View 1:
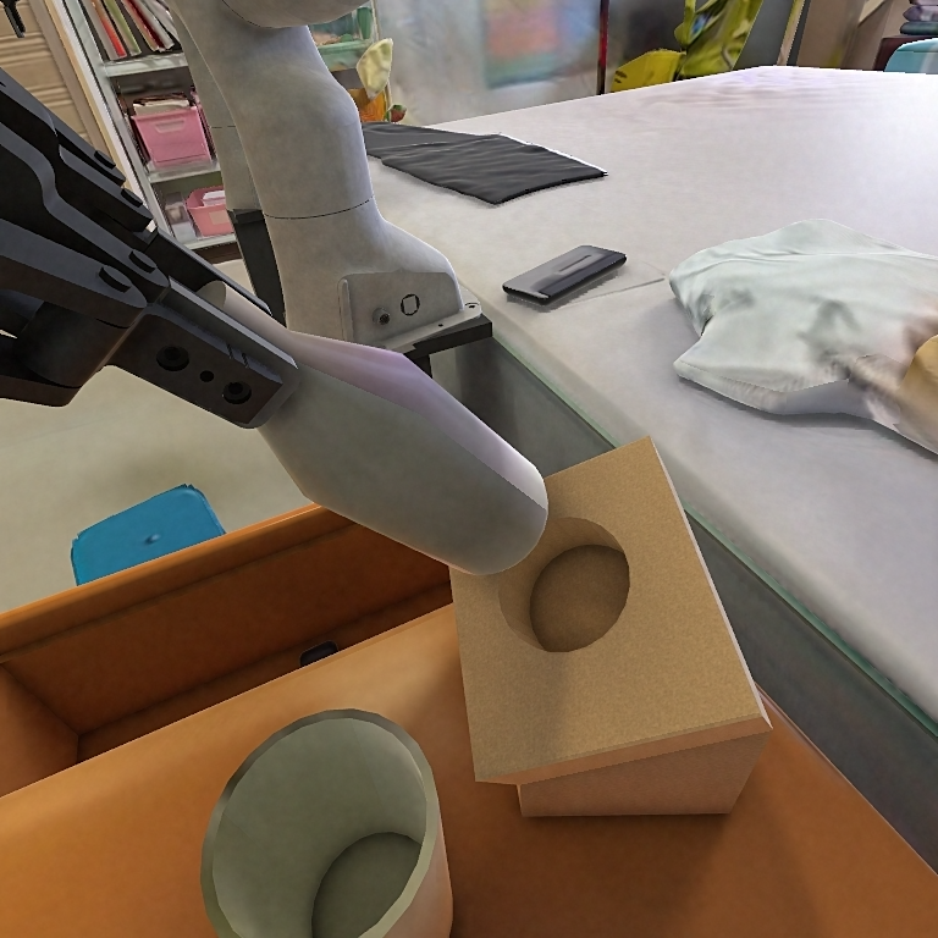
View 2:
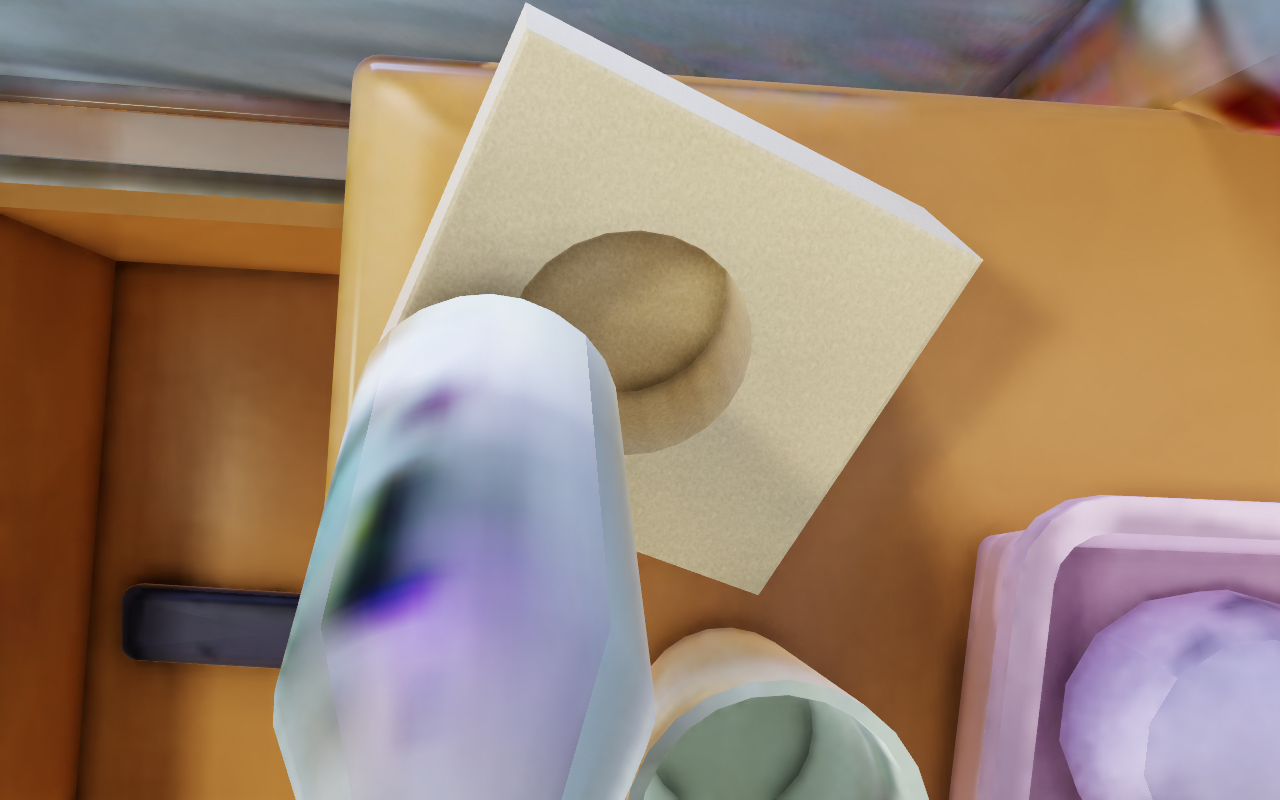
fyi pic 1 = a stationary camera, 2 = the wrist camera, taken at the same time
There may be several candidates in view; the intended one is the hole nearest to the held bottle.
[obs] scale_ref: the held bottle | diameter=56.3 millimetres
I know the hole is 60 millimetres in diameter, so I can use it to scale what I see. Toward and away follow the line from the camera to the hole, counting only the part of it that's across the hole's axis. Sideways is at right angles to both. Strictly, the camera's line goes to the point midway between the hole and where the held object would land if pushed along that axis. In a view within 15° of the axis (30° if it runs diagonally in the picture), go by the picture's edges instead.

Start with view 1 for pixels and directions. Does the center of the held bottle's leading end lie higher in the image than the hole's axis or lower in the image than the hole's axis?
Higher
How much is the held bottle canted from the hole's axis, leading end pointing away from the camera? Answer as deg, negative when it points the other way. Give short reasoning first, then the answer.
If it were straight, the held bottle would be seen about 36° from end-on
It's seen about 38° from end-on
Its rear end leans 38 - 36 = 2° away from the camera, so its leading end points towards the camera
So: -2
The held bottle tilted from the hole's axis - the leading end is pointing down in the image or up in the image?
Up
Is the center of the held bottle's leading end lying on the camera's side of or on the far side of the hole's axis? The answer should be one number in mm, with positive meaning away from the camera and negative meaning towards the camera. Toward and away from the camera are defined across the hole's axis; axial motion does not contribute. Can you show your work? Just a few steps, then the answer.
View 1: leading end at (497, 517), hole at (560, 581)
View 2: leading end at (489, 394), hole at (630, 349)
Let g be the gap along the axis, d the offset away from view 1's camera, and s the offset downward in view 1
s ≈ -3.2 mm
In view 1 it looks 38.9 mm out along the axis: 0.46 g + 0.89 d + 0.01 s = 38.9
In view 2 it looks -33.1 mm across the axis (right is positive): -1.0 d - 0.08 s = -33.1
Solving: g = 20.1 mm, d = 33.4 mm
So: 33.4
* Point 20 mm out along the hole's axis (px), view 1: (542, 566)
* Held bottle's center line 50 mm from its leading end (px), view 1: (430, 474)
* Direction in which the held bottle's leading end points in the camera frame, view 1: [0.55, 0.39, 0.74]
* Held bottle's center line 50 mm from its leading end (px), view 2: (480, 539)
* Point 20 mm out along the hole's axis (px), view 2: (638, 385)
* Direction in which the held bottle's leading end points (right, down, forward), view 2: [-0.09, -0.54, 0.84]
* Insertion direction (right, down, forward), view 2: [-0.10, -0.46, 0.88]
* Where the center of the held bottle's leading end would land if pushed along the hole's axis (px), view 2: (492, 356)
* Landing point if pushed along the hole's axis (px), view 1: (515, 533)
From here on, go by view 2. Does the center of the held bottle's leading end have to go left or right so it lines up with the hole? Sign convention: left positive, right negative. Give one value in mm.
-33.7
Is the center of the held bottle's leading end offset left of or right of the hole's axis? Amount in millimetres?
Left, 33.7 mm
